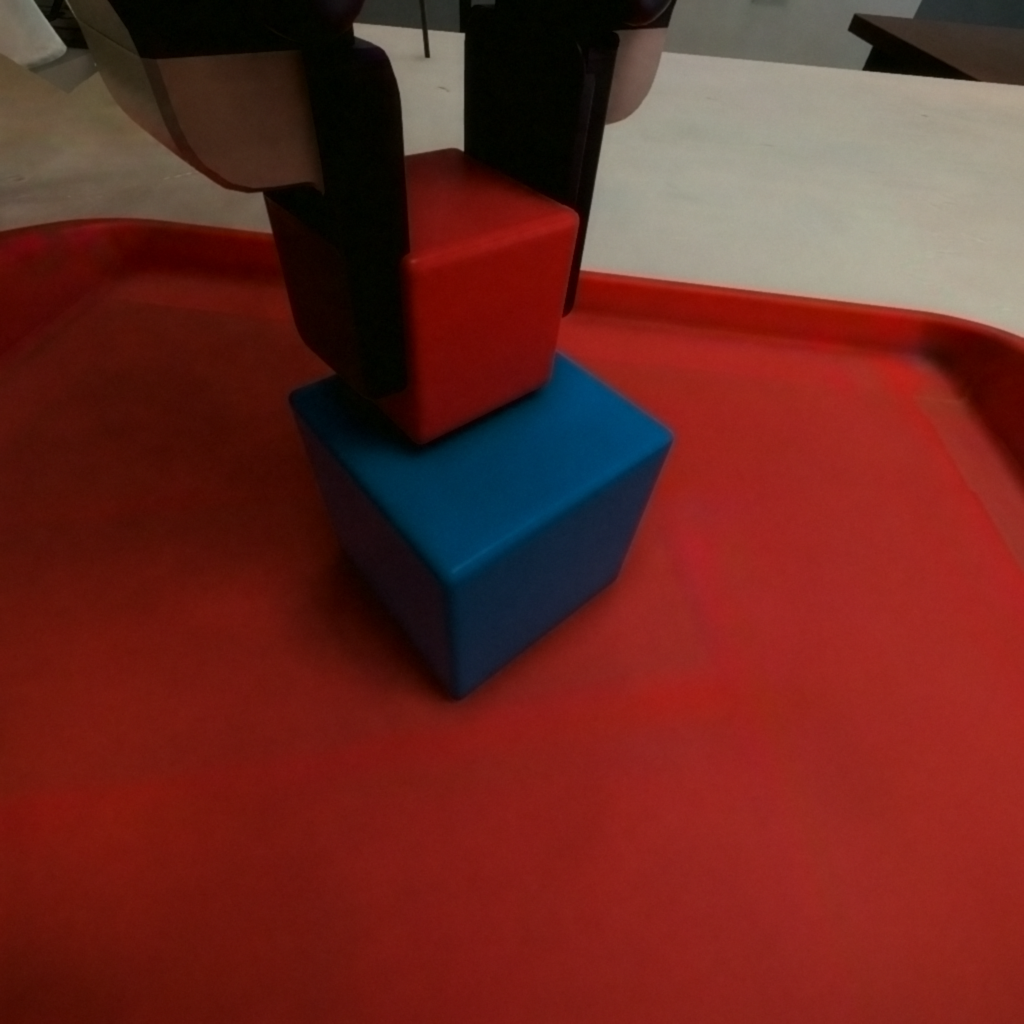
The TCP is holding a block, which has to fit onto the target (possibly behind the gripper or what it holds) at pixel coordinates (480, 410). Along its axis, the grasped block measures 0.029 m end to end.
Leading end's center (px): (439, 371)
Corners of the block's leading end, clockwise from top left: (323, 357), (454, 311), (552, 384), (418, 451)
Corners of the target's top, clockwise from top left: (282, 389), (500, 305), (680, 431), (447, 582)
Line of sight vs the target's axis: 50 degrees
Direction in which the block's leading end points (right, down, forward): [-0.09, 0.63, 0.77]
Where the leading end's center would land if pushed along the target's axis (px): (439, 383)

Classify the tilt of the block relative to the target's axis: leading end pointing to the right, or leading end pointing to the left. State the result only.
Left

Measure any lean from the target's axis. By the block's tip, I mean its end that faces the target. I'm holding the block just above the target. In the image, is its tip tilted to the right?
No

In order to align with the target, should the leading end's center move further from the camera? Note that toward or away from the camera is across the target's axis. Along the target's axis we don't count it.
No

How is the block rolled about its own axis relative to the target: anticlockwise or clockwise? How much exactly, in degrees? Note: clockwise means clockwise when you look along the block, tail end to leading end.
Anticlockwise, 1 degree

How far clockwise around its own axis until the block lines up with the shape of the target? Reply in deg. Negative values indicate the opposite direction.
1

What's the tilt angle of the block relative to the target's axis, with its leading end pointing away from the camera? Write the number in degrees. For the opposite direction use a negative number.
0

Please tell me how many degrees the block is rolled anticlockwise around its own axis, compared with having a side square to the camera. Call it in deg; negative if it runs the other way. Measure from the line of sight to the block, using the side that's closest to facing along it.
36
